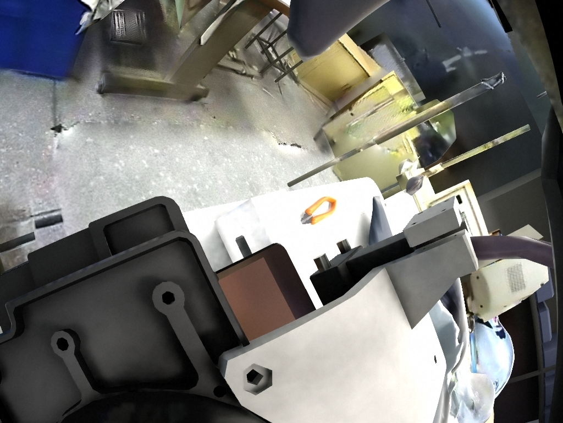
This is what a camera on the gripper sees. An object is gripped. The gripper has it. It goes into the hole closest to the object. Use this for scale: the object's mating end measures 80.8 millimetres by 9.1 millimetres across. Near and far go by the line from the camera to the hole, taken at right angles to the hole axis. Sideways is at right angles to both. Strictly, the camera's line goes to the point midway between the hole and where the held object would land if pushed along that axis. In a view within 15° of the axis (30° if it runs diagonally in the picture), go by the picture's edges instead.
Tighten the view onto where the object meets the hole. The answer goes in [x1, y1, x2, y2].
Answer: [210, 180, 440, 410]
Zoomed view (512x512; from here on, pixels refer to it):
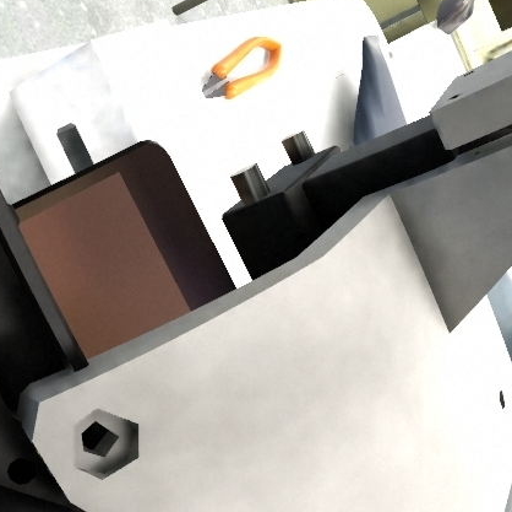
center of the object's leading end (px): x=210, y=250
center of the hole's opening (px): x=115, y=232
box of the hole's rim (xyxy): [54, 120, 177, 334]
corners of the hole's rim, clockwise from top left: x=54, y=130, x=73, y=120, x=177, y=331, x=155, y=334
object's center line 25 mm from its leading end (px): x=158, y=288
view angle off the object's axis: 48°
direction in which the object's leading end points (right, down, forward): [0.64, -0.25, 0.72]
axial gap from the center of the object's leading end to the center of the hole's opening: 1 mm
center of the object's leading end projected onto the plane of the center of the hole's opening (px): x=212, y=248
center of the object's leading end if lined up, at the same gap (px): x=113, y=234

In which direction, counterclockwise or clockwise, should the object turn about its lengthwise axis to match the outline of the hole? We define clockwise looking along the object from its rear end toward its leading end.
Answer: clockwise

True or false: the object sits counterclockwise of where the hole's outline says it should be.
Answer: True.

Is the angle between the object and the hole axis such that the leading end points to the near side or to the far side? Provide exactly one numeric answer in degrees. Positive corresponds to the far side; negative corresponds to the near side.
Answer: -8

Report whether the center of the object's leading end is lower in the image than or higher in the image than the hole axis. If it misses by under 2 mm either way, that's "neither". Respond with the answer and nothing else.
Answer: lower

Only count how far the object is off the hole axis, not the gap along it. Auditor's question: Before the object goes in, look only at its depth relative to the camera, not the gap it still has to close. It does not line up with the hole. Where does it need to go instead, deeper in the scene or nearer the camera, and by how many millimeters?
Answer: Deeper in the scene, 30 mm

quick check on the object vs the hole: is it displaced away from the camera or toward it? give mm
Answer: toward the camera, 30 mm
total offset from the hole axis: 38 mm
